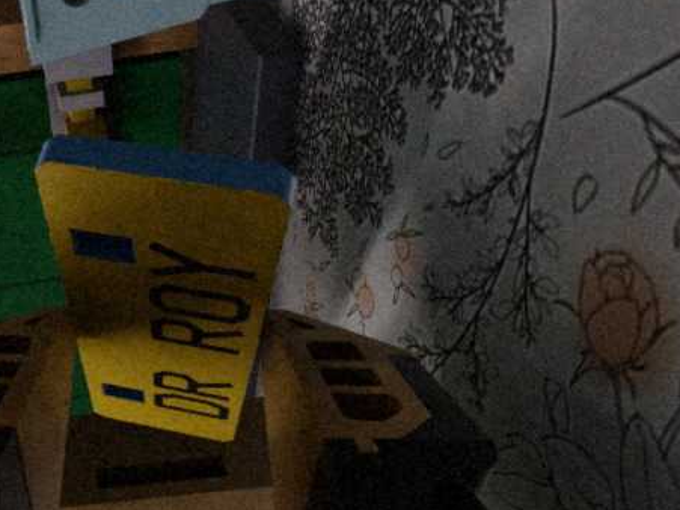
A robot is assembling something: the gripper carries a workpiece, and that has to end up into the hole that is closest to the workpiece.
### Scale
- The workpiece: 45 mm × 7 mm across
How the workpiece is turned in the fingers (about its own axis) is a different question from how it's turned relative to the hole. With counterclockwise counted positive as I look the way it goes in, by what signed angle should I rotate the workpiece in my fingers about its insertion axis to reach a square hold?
11°
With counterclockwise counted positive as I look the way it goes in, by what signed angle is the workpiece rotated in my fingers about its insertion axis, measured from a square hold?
-11°
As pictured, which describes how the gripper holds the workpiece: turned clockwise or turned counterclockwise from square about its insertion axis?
It's held turned clockwise from square.
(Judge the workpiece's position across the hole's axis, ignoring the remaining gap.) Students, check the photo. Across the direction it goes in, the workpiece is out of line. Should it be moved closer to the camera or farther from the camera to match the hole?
Closer
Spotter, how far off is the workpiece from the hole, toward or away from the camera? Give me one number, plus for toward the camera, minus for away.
-2.3 mm
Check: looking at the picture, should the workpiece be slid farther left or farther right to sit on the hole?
Farther left
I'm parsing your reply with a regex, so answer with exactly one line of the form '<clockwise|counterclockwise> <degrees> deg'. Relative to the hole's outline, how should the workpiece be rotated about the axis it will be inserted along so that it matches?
counterclockwise 19 deg
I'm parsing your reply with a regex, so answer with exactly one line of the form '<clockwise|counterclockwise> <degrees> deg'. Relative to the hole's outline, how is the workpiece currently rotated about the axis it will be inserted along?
clockwise 19 deg
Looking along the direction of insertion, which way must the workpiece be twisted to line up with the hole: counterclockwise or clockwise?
counterclockwise
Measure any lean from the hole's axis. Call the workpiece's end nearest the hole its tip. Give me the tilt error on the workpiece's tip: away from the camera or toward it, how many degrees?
Away from the camera, 12°
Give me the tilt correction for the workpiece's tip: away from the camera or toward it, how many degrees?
Toward the camera, 12°
